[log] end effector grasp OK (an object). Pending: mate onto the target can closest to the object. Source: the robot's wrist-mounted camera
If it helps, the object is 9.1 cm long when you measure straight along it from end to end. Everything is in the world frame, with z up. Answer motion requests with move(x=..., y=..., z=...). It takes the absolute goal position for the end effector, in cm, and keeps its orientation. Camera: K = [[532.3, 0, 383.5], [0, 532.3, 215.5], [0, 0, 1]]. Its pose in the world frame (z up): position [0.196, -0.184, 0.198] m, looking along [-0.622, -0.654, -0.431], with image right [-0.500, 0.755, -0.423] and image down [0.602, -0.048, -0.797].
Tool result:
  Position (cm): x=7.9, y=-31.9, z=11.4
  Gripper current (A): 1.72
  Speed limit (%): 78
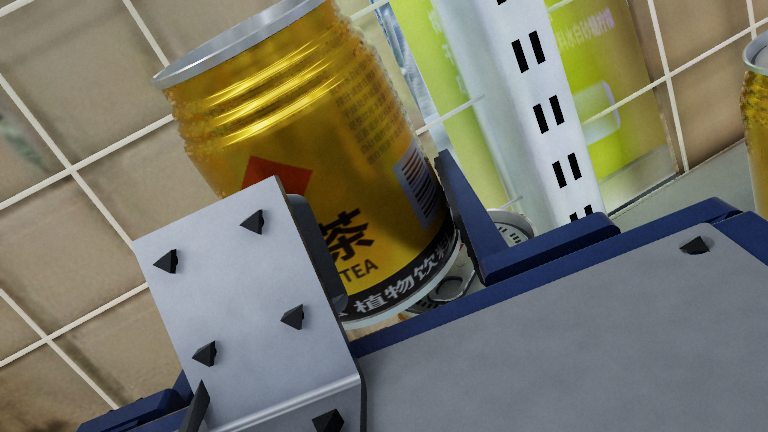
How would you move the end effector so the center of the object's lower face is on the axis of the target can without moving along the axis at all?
move(x=6.3, y=-29.6, z=11.4)
